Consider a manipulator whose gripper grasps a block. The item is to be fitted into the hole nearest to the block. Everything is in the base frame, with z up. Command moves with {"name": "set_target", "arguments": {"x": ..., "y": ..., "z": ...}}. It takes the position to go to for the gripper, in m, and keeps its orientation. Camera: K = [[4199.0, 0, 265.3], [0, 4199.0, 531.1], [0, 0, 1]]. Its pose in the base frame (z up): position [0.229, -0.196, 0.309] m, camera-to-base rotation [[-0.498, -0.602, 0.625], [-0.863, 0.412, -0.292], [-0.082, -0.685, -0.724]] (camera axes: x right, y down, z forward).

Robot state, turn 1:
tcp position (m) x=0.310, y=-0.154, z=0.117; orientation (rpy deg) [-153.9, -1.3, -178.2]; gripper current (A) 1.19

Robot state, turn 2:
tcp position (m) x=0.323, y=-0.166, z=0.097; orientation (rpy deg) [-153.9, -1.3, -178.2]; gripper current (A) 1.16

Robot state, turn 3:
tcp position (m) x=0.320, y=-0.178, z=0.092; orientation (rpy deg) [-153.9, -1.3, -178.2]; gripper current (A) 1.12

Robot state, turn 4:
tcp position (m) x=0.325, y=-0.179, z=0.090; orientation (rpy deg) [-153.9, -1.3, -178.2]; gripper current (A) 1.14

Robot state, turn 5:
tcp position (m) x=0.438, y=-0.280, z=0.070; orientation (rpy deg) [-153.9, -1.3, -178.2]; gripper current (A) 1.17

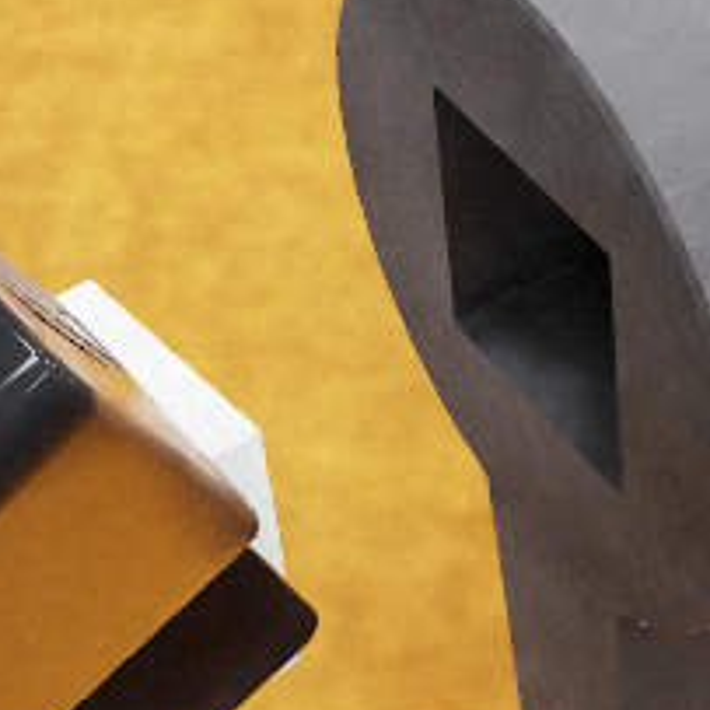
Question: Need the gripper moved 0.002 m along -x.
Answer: {"name": "set_target", "arguments": {"x": 0.436, "y": -0.280, "z": 0.070}}
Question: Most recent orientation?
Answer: [-153.9, -1.3, -178.2]
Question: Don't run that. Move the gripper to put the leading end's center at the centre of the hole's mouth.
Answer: {"name": "set_target", "arguments": {"x": 0.432, "y": -0.307, "z": 0.079}}
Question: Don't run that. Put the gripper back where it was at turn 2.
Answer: {"name": "set_target", "arguments": {"x": 0.323, "y": -0.166, "z": 0.097}}
